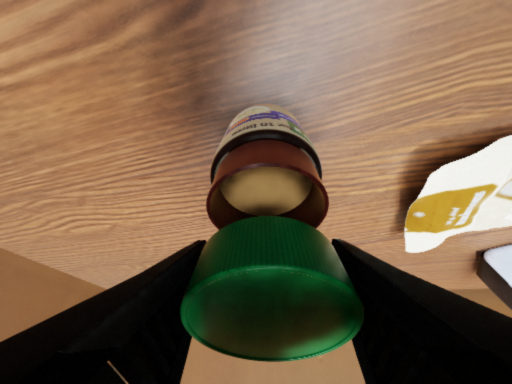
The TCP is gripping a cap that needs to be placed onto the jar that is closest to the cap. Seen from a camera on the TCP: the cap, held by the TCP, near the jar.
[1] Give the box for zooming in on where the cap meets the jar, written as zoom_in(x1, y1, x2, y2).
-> zoom_in(110, 70, 420, 380)
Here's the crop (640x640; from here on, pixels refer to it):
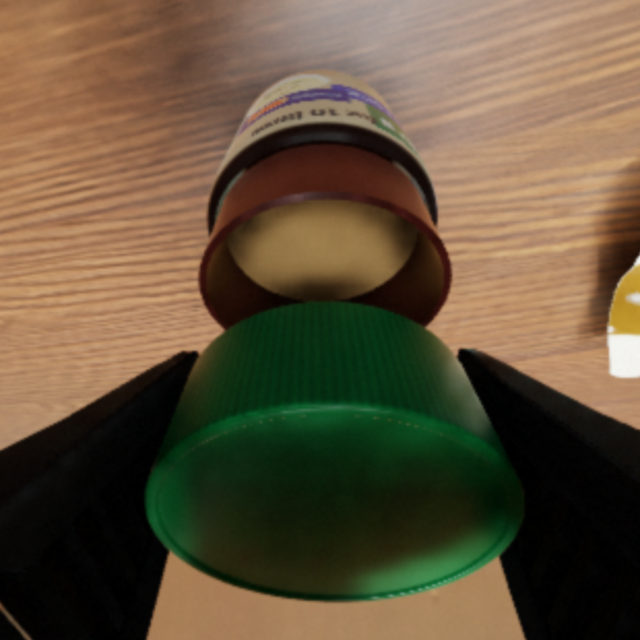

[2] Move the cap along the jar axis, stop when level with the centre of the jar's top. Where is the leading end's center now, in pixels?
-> (323, 348)

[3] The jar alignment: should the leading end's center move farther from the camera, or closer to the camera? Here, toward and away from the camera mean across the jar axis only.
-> Closer

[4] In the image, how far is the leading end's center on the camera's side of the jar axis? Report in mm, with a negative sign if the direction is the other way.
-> -22.3

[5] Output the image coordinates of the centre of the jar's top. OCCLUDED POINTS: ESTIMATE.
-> (323, 298)

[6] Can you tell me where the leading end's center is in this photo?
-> (325, 414)

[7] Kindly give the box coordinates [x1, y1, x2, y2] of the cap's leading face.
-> [186, 301, 468, 491]

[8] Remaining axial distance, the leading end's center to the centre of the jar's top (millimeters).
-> 18.1 mm

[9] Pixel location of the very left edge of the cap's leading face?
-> (189, 416)

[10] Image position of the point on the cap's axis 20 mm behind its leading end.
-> (329, 510)

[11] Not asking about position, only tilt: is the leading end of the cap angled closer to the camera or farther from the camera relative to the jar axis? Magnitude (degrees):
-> Farther, 15°

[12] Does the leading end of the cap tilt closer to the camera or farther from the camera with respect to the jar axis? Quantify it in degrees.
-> Farther, 15°

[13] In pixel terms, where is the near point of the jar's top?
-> (319, 190)

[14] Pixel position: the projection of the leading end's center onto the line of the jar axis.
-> (325, 368)

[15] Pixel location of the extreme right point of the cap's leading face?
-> (467, 413)

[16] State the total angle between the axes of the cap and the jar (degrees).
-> 15°
